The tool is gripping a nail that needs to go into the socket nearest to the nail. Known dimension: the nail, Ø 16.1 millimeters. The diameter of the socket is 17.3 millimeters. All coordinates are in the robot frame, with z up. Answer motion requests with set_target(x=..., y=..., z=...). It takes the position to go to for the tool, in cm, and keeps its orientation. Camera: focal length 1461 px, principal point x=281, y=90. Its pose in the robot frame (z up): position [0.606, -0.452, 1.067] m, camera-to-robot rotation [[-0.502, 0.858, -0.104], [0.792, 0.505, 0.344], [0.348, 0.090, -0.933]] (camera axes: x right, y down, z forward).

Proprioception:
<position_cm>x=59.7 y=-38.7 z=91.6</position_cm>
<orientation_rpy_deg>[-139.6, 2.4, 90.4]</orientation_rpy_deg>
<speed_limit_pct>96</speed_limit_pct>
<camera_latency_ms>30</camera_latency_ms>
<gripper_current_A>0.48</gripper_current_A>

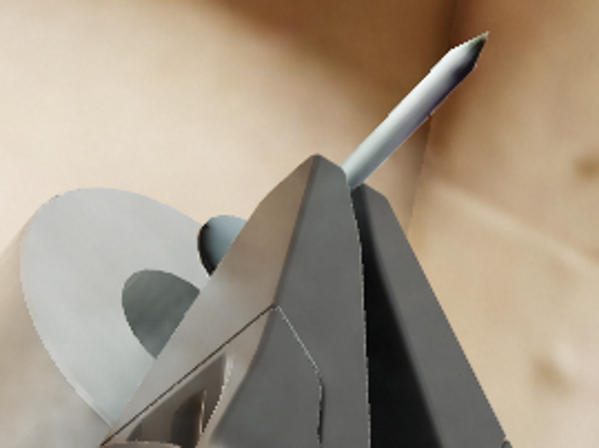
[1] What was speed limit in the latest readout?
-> 96%

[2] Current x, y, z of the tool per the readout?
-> x=59.7 y=-38.7 z=91.6

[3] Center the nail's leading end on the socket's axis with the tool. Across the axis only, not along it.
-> set_target(x=59.6, y=-38.8, z=91.5)

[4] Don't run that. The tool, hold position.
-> set_target(x=59.7, y=-38.7, z=91.6)
